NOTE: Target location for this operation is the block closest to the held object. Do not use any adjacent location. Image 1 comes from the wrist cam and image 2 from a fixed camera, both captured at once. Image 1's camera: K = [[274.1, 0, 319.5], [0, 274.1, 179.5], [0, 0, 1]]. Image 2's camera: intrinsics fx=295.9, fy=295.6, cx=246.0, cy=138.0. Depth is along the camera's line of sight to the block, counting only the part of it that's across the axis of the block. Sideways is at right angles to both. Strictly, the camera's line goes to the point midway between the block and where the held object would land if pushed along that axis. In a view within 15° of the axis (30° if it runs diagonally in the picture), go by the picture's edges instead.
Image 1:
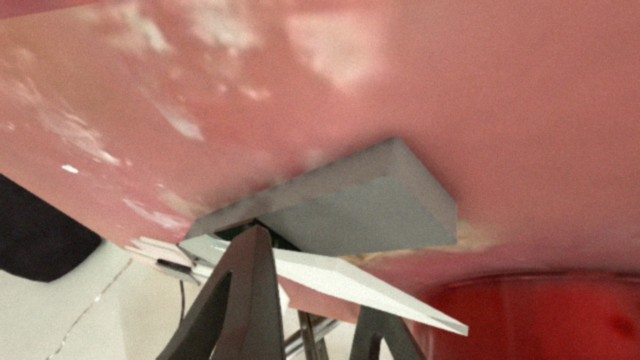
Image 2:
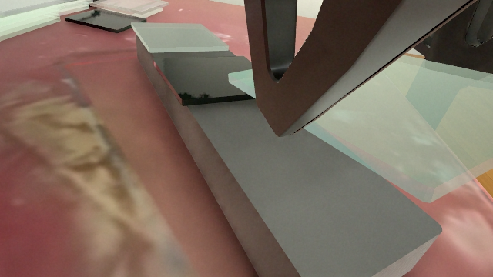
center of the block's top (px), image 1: (342, 228)
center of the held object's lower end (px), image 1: (329, 279)
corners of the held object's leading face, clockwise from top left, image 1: (213, 238), (343, 258), (468, 327), (323, 287)
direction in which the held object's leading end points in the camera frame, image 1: [0.32, -0.86, 0.40]
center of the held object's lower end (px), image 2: (383, 93)
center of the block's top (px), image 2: (295, 158)
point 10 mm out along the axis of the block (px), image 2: (301, 136)
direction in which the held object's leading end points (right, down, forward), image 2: [0.04, 0.88, 0.47]
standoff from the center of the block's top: 32 mm
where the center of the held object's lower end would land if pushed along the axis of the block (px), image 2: (347, 174)
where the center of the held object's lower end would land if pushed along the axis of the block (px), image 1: (347, 209)
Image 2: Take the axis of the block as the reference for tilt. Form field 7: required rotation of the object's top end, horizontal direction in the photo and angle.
Right, 12°
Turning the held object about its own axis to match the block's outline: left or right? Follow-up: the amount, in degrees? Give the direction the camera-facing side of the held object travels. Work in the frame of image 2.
1° right
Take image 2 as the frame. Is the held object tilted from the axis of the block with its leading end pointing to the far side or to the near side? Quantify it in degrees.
1° to the near side
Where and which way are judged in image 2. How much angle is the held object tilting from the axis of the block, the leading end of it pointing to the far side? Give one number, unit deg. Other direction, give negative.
-1
